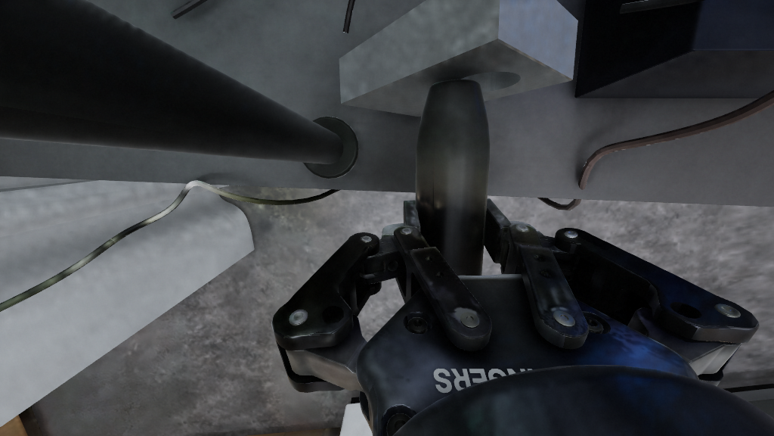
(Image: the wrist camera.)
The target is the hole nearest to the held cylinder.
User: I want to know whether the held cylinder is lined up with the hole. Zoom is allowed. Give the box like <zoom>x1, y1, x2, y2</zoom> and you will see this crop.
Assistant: <zoom>260, 0, 640, 380</zoom>
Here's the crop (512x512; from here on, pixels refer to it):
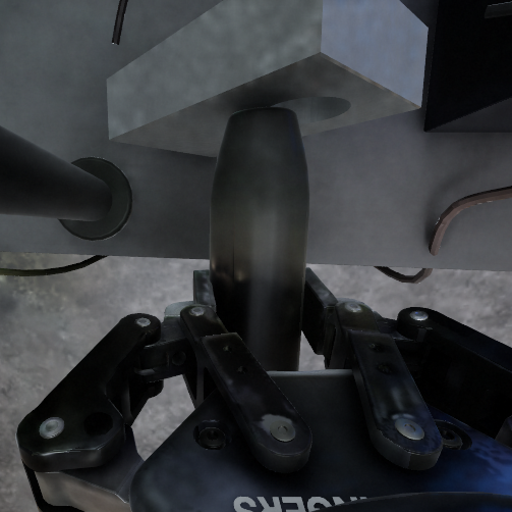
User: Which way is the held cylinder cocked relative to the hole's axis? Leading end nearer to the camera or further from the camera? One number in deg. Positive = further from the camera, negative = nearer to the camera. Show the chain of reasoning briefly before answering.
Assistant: If it were straight, the held cylinder would be seen about 74° from end-on
It's seen about 79° from end-on
Its rear end leans 79 - 74 = 5° further from the camera, so its leading end points nearer to the camera
=> -5
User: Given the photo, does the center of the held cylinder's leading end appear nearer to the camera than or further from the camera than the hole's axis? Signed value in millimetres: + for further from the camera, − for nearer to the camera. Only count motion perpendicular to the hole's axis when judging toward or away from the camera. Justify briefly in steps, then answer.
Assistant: Leading end at (261, 113), hole at (303, 112)
Gap along the axis ≈ 3.2 mm
Pushed straight in, it lands at (262, 104)
Its miss has a component of 12.4 px nearer to the camera
Scale that way ≈ 0.82 px/mm
Offset = 12.4 / 0.82 = 15.1 mm
=> -15.1
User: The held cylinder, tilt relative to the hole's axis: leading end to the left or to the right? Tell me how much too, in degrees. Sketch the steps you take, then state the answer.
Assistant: Leading end at (261, 113)
50 mm back along its center line: (256, 246)
If it were straight, that would be at (258, 247)
The difference has a component of 2.6 px to the left
At about 2.54 px/mm, that's 2.6 / 2.54 = 1.0 mm
Its rear end leans asin(1.0 / 50) = 1° that way, so its leading end points to the right
=> 1° right
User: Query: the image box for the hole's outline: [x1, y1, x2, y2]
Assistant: [260, 96, 350, 124]
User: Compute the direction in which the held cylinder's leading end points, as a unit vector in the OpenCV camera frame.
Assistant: [-0.02, -0.97, -0.26]
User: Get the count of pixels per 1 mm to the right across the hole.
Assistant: 2.7
